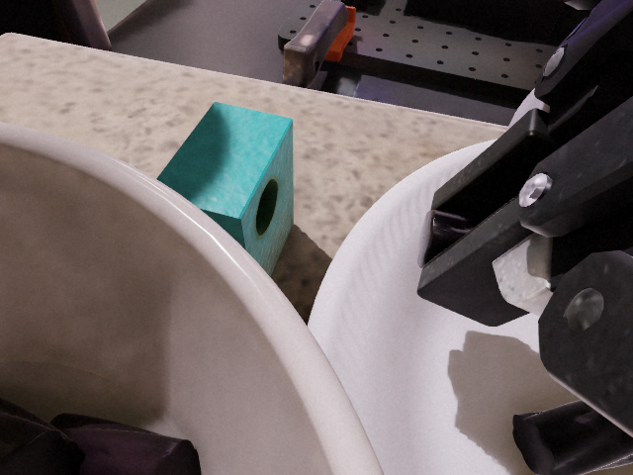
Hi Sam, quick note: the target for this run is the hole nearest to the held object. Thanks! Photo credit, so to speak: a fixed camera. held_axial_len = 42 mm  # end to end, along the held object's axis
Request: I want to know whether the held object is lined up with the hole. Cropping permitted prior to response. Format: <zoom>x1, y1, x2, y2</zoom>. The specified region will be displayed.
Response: <zoom>170, 60, 470, 360</zoom>
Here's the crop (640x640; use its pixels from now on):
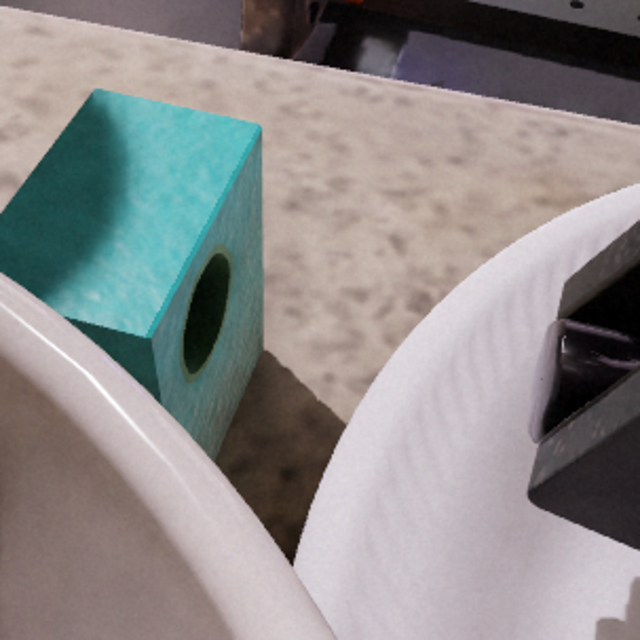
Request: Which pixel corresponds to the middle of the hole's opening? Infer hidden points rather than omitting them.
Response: [207, 314]
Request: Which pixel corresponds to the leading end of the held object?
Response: [536, 377]
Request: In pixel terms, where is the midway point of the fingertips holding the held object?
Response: [628, 413]
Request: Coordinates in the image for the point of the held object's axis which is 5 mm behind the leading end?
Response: [579, 389]
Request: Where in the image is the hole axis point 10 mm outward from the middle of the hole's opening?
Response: [278, 332]
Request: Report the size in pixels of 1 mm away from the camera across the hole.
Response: 2.0
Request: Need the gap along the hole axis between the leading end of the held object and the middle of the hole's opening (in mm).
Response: 42.6
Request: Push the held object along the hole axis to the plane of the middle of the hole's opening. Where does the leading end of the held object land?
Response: [191, 290]
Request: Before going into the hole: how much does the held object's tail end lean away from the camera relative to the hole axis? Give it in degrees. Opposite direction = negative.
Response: 1
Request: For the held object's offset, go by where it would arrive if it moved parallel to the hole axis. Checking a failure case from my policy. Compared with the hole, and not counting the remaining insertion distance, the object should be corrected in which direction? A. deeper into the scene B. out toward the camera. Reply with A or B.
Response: A
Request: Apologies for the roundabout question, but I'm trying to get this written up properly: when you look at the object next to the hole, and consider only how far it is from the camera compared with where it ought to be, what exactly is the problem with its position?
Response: It's too close to the camera
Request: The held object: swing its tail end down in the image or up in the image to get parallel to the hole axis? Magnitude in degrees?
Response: 1 deg up
